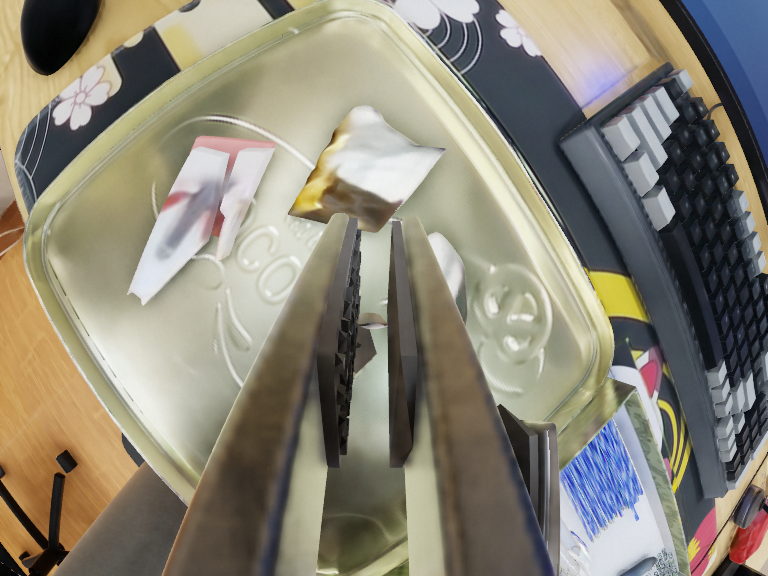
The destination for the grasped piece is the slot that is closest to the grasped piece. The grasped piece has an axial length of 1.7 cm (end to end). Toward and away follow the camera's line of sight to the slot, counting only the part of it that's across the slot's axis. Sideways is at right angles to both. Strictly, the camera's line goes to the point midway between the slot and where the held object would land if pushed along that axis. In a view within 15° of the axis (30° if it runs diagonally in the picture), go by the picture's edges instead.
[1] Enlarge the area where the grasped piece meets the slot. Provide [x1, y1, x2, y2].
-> [300, 260, 430, 390]
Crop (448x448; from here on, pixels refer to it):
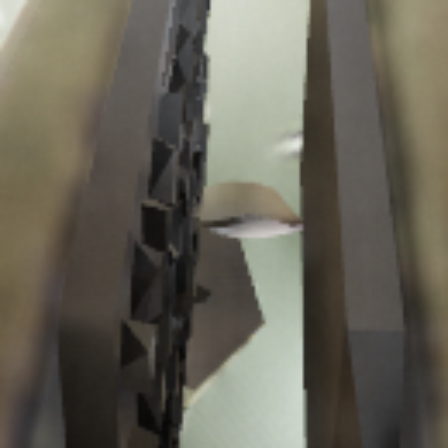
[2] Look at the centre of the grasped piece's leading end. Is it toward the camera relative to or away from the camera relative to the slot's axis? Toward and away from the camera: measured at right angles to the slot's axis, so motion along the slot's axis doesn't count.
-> away
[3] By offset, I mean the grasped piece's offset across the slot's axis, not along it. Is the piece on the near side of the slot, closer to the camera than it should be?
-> No
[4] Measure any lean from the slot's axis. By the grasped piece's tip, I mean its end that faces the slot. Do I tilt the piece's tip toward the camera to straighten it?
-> Yes.
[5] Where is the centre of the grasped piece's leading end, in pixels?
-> (228, 193)
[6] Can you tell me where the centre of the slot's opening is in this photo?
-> (167, 293)
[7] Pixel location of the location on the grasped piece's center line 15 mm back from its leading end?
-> (254, 224)
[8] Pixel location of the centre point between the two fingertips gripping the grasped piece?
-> (255, 16)
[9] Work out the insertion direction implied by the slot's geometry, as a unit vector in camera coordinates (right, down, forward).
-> [-0.25, 0.42, 0.87]
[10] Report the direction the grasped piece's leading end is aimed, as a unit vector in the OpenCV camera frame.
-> [-0.16, -0.07, 0.98]
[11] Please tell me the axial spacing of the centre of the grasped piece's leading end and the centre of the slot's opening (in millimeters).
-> 16.5 mm
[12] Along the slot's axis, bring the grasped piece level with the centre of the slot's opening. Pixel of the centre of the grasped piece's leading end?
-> (190, 258)
